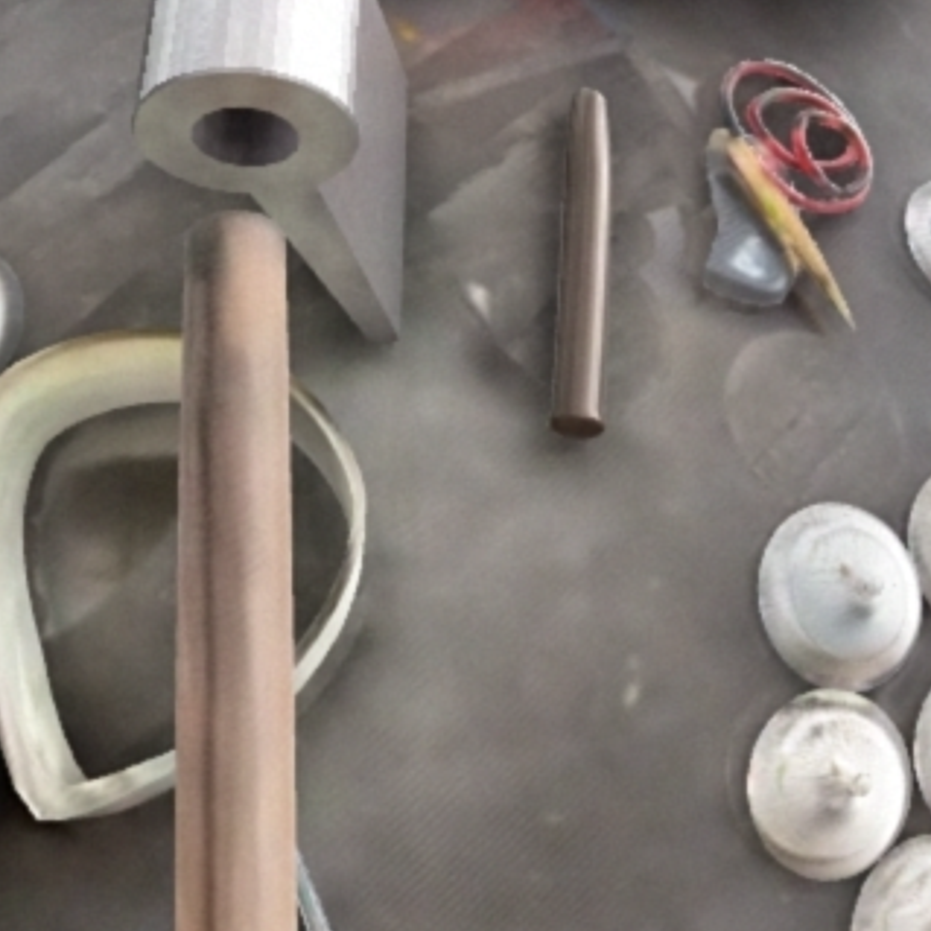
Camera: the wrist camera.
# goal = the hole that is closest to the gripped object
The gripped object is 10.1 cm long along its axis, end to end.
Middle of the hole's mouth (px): (245, 138)
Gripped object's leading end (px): (234, 239)
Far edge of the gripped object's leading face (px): (232, 267)
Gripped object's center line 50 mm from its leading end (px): (234, 682)
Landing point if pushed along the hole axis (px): (241, 164)
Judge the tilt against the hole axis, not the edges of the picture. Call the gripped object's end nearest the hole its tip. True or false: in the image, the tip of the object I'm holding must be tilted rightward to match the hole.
True
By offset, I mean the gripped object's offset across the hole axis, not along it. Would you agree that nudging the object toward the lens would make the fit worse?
No
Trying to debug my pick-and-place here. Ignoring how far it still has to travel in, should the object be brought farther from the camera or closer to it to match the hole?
Closer
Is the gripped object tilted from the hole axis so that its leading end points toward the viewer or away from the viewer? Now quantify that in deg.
Away, 8°
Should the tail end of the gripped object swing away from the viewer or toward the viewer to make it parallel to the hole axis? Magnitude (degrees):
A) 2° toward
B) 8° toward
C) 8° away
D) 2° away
C
